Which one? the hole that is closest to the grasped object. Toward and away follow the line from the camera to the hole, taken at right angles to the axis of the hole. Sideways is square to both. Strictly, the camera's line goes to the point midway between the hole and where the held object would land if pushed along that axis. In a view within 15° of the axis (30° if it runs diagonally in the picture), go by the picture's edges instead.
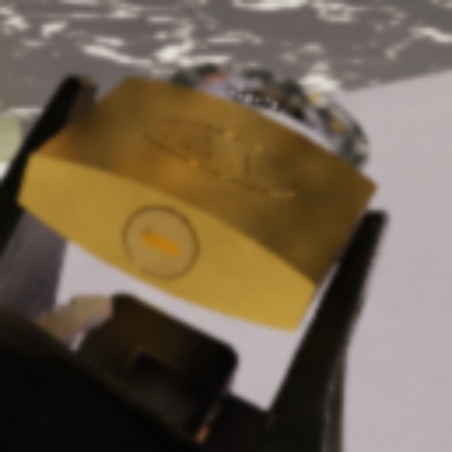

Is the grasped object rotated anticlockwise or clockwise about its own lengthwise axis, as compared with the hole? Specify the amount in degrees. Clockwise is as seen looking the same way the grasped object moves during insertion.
Unclear from this view: somewhere between 3 degrees anticlockwise and 31 degrees anticlockwise. A closer look or another angle would help.
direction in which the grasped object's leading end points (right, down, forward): [0.56, -0.31, 0.77]
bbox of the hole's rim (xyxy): [139, 228, 181, 258]

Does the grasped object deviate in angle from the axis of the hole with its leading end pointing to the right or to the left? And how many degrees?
right, 11 degrees

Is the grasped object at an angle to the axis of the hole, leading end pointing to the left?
no
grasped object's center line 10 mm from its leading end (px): (66, 324)
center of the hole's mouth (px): (159, 243)
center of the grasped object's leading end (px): (106, 302)
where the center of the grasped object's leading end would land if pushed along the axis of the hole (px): (166, 236)
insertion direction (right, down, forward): [0.45, -0.46, 0.77]
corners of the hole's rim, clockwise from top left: (143, 228), (181, 245), (176, 258), (139, 241)

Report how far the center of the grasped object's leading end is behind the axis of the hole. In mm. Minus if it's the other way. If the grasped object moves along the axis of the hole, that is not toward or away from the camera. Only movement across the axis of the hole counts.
-1.6

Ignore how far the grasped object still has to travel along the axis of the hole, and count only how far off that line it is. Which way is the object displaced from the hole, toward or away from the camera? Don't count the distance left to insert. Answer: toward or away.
toward
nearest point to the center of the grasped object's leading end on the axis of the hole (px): (99, 309)

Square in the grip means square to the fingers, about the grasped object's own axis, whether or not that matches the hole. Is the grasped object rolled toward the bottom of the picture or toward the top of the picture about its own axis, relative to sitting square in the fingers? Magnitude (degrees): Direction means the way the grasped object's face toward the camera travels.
Hard to tell from this view: somewhere between 24 degrees up and 3 degrees down. A closer look or another angle would help.
